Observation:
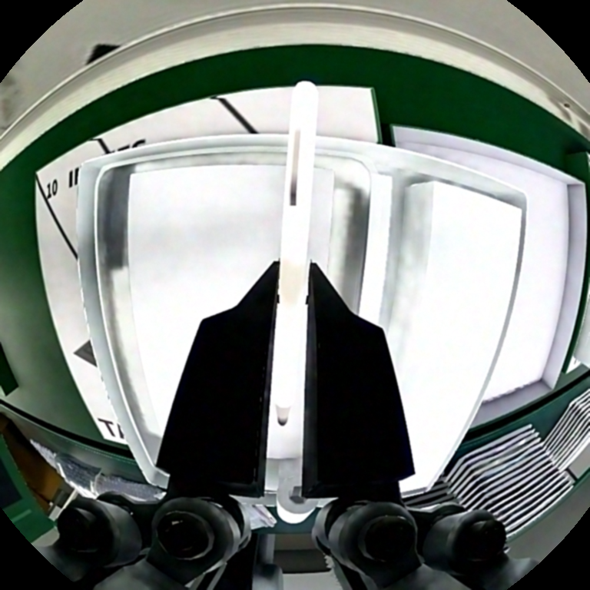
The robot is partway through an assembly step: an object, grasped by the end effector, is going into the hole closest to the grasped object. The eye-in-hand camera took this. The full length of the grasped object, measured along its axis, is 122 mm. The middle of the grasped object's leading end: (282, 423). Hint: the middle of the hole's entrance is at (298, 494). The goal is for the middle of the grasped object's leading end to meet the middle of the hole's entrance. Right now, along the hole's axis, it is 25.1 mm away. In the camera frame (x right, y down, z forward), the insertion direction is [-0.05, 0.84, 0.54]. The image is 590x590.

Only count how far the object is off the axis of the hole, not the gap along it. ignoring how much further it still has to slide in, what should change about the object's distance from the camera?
make it closer
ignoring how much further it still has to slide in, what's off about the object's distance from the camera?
it's too far
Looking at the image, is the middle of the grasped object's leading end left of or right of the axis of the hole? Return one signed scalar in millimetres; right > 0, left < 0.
-11.1
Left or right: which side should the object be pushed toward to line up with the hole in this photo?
right
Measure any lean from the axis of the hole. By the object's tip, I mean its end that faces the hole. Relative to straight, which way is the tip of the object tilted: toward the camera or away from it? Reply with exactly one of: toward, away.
toward
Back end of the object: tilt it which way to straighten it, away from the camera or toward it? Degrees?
Toward the camera, 15°
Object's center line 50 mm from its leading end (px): (289, 314)
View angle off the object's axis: 42 degrees
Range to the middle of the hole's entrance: 12.4 cm
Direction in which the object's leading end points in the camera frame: [-0.07, 0.95, 0.32]
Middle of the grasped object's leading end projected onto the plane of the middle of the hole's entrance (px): (281, 445)
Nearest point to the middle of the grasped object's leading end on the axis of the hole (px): (303, 482)
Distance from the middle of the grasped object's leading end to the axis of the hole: 27.1 mm
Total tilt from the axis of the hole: 15 degrees
